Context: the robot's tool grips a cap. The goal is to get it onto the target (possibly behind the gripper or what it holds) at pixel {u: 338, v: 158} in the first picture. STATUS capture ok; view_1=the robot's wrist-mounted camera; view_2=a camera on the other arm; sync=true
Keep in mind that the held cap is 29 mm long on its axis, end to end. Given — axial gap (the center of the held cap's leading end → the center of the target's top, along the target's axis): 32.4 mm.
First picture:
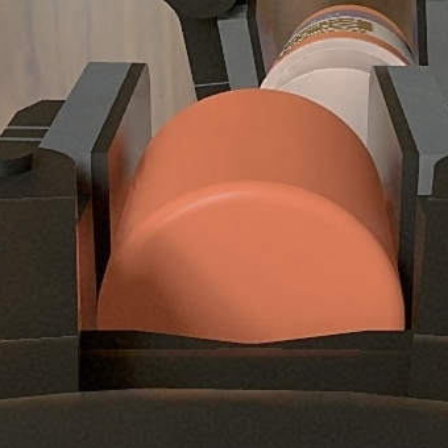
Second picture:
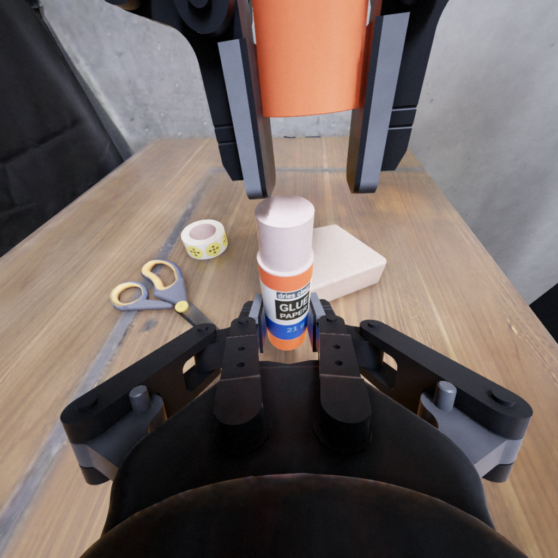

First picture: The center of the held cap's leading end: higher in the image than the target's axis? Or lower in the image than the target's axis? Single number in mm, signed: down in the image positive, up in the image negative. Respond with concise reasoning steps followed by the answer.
Leading end at (257, 210), target at (338, 158)
Gap along the axis ≈ 32.4 mm
Pushed straight on, it lands at (277, 155)
Its miss has a component of 2.3 px up in the image
Scale that way ≈ 7.51 px/mm
Offset = 2.3 / 7.51 = 0.3 mm
Answer: -0.3

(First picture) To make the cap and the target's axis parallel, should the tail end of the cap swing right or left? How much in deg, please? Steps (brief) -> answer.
Leading end at (257, 210)
20 mm back along its center line: (253, 289)
If it were straight, that would be at (239, 258)
The difference has a component of 13.5 px right
At about 10.89 px/mm, that's 13.5 / 10.89 = 1.2 mm
Its tail end leans asin(1.2 / 20) = 3° that way, so its leading end points left
Answer: Left, 3 degrees

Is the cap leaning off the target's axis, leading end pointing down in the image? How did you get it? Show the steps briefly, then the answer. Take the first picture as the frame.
Leading end at (257, 210)
20 mm back along its center line: (253, 289)
If it were straight, that would be at (239, 258)
The difference has a component of 31.5 px down in the image
At about 10.54 px/mm, that's 31.5 / 10.54 = 3.0 mm
Its tail end leans asin(3.0 / 20) = 9° that way, so its leading end points up in the image
Answer: No
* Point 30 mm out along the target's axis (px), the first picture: (332, 208)
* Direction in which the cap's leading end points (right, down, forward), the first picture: [-0.05, -0.33, 0.94]
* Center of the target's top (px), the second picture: (284, 209)
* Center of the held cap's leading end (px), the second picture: (309, 111)
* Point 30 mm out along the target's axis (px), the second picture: (282, 120)
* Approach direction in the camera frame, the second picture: [0.04, 0.67, 0.74]
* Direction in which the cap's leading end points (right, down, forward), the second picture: [0.08, 0.77, 0.63]
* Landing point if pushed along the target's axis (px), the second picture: (304, 210)
